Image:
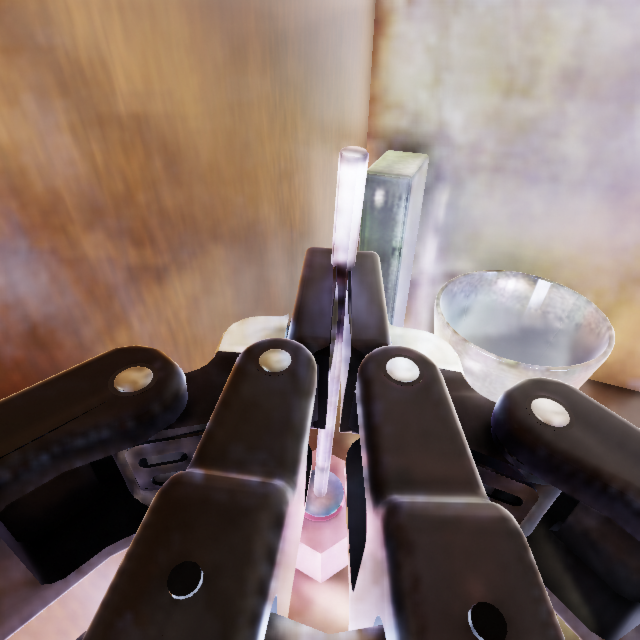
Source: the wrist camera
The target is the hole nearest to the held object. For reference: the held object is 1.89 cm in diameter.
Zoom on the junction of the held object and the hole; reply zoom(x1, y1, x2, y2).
zoom(220, 340, 450, 570)
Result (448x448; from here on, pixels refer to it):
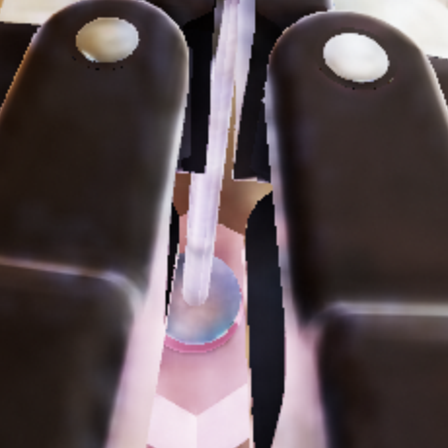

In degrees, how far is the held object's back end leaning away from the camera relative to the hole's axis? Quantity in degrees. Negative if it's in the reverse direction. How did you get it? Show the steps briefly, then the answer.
If it were straight, the held object would be seen about 29° from end-on
It's seen about 24° from end-on
Its back end leans 29 - 24 = 5° toward the camera, so its bottom points away from the camera
Final answer: -5

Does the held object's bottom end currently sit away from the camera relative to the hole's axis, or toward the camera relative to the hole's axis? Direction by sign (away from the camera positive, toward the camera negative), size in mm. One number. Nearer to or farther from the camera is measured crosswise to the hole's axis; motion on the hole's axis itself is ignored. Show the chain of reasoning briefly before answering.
Bottom at (194, 298), hole at (193, 302)
Gap along the axis ≈ 2.1 mm
Pushed straight in, it lands at (194, 303)
Its miss has a component of 0.6 px toward the camera
Scale that way ≈ 4.58 px/mm
Offset = 0.6 / 4.58 = 0.1 mm
Final answer: -0.1

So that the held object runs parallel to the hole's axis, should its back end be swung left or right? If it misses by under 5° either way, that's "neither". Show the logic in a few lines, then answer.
Bottom at (194, 298)
50 mm back along its center line: (207, 163)
If it were straight, that would be at (192, 141)
The difference has a component of 14.7 px right
At about 6.03 px/mm, that's 14.7 / 6.03 = 2.4 mm
Its back end leans asin(2.4 / 50) = 3° that way, so its bottom points left
Final answer: neither

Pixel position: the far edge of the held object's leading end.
(194, 254)

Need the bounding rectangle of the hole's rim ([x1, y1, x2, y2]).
[143, 257, 243, 352]

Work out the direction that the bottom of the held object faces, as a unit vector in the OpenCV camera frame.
[-0.04, 0.73, 0.68]
